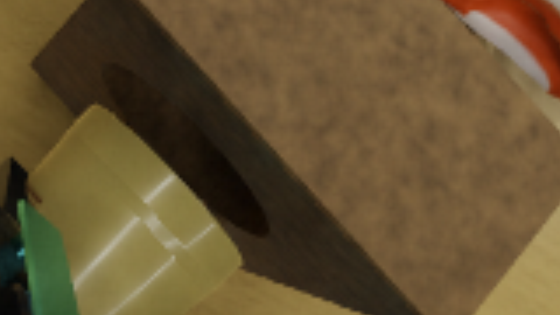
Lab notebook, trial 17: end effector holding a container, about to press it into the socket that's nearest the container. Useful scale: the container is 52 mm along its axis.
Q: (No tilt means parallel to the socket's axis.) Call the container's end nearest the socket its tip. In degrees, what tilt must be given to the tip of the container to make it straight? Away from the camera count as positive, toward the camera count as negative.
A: +3°
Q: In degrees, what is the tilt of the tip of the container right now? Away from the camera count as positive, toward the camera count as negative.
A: -3°
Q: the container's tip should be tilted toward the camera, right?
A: no
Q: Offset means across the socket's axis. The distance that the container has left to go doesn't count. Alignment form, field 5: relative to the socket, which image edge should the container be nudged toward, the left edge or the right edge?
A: Left edge
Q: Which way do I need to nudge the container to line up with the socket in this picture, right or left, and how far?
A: Left, 2.6 mm
